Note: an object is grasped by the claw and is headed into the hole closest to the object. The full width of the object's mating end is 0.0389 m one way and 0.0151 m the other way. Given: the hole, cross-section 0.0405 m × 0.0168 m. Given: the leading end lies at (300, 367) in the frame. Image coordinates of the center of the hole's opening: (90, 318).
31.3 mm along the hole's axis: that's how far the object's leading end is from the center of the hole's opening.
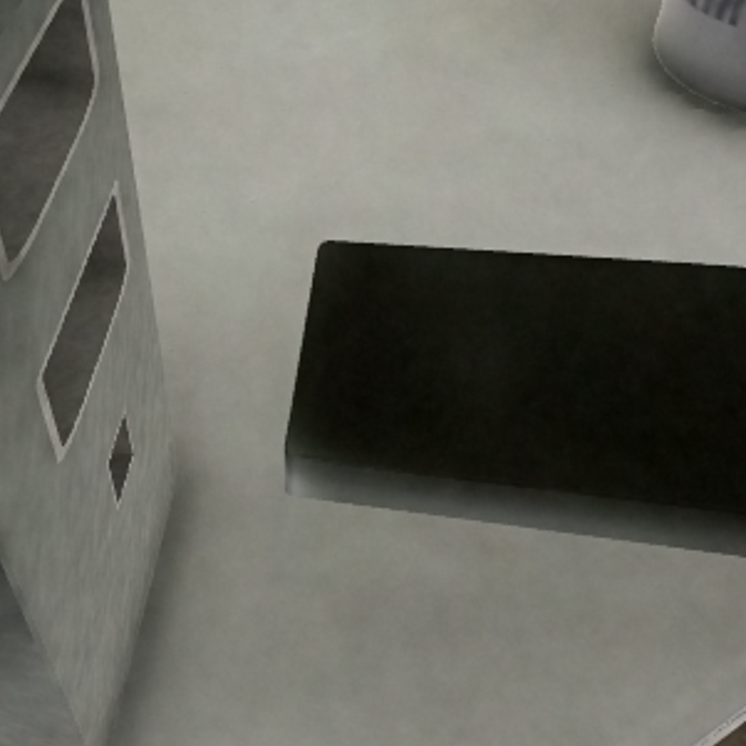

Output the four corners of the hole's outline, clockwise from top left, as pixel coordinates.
(114, 192), (128, 274), (64, 456), (41, 376)
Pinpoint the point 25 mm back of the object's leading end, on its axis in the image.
(472, 385)
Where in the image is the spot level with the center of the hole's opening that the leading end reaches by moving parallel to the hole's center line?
(105, 353)
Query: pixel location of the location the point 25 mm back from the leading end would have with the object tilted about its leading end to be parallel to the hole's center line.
(473, 379)
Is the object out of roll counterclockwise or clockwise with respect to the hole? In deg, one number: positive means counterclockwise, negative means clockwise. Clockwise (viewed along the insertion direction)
11
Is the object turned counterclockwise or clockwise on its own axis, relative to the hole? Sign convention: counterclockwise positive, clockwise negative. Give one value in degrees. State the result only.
11
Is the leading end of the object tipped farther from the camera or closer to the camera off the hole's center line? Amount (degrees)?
1° closer
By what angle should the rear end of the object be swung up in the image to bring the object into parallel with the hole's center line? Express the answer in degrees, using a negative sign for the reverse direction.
2
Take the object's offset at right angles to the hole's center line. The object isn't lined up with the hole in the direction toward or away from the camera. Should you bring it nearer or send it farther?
Nearer
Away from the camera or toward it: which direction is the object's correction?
Toward the camera.
